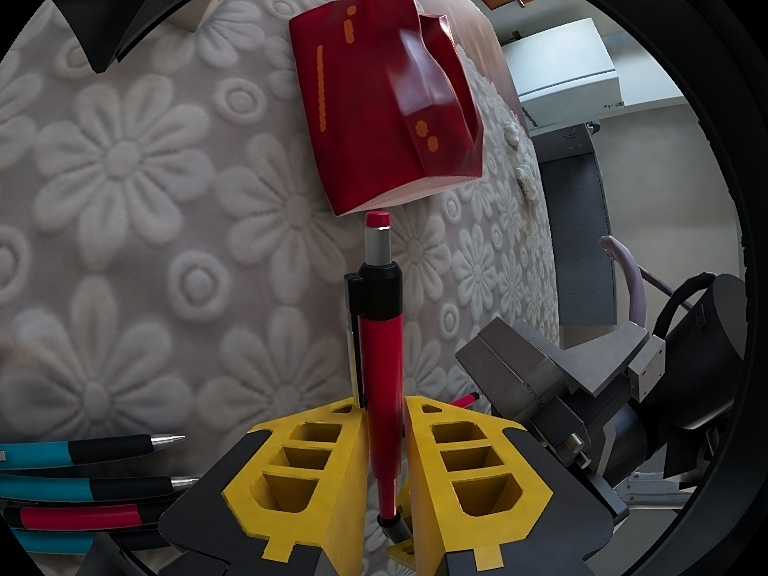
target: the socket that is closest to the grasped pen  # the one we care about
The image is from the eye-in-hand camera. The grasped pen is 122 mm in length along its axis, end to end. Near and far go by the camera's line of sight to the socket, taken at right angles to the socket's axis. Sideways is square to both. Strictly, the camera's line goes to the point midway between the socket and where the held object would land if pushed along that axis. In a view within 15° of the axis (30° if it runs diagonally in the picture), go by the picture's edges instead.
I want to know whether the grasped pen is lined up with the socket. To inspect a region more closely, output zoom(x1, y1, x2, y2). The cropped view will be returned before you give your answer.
zoom(330, 450, 430, 550)
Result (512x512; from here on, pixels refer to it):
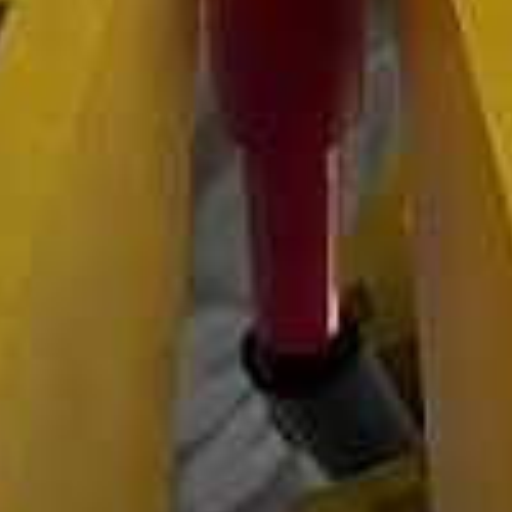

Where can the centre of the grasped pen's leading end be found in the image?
(296, 318)

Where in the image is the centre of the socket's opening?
(300, 347)

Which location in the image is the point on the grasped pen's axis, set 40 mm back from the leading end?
(286, 62)

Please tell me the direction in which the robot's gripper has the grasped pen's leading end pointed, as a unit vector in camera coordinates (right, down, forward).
[0.03, 0.93, 0.36]

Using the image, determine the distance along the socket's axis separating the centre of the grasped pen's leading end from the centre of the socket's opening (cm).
0.19 cm

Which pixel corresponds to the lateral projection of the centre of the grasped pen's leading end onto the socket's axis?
(295, 339)

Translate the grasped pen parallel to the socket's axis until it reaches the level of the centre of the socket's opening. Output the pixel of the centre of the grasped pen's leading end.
(301, 327)

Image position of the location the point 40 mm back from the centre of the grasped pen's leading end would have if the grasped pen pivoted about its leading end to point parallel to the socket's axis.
(151, 76)

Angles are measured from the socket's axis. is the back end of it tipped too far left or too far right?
right

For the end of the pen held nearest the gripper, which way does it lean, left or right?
right

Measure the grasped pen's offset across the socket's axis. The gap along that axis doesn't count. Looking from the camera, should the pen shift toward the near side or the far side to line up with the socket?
Near side

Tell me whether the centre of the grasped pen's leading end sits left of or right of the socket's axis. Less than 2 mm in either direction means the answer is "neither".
neither

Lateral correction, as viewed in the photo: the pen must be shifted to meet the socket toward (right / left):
Left
